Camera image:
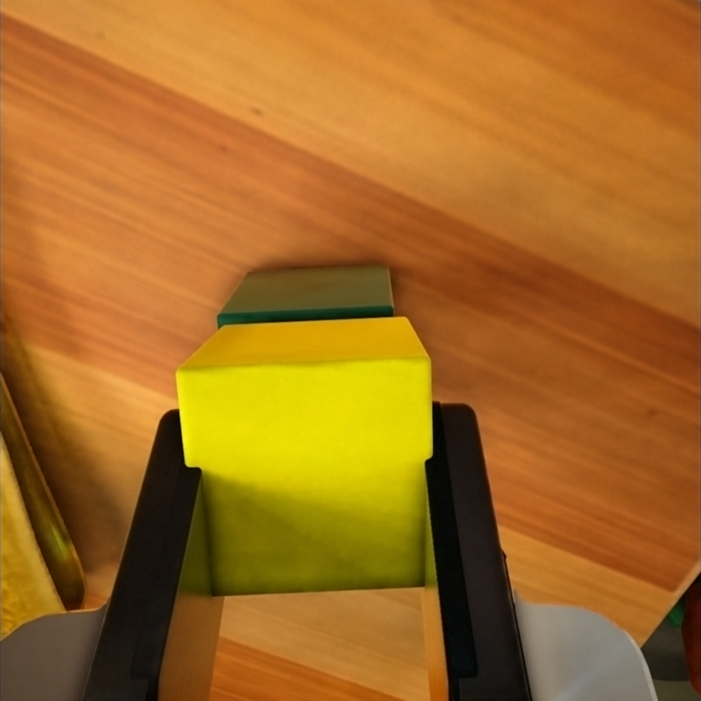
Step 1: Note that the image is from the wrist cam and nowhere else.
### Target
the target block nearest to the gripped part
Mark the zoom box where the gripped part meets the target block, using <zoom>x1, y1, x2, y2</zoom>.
<zoom>220, 250, 610, 640</zoom>
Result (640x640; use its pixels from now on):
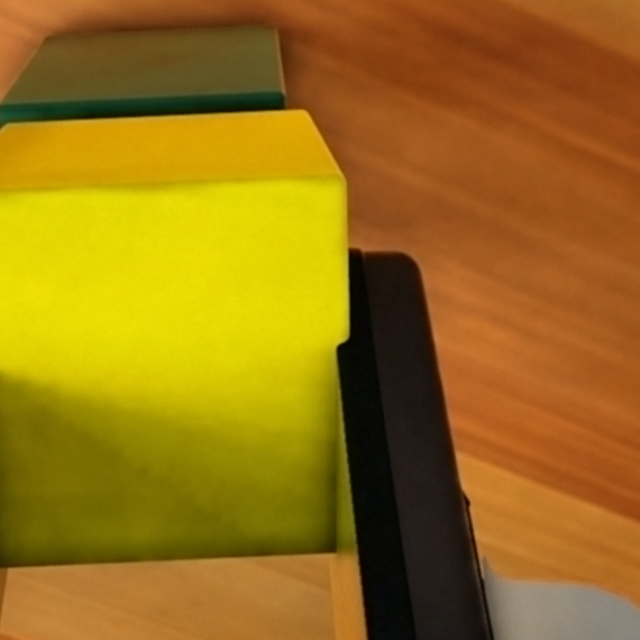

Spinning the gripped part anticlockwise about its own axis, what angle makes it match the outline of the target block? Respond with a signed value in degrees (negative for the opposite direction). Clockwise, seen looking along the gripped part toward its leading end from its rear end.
0

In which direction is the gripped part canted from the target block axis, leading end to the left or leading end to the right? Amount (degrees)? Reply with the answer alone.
0°

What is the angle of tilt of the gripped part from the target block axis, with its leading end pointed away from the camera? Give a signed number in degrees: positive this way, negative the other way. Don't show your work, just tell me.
9

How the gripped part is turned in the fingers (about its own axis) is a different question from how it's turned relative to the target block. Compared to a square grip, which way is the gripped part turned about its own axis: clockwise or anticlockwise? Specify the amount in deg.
1° anticlockwise
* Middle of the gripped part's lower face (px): (164, 261)
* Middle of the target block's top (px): (149, 234)
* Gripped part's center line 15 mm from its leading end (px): (157, 314)
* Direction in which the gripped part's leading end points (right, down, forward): [-0.01, -0.21, 0.98]
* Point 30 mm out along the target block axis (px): (117, 396)
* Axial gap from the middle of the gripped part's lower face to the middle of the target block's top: 6.0 mm
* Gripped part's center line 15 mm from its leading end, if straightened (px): (152, 339)
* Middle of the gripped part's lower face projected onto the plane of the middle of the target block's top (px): (168, 236)
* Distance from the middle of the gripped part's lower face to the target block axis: 2.0 mm
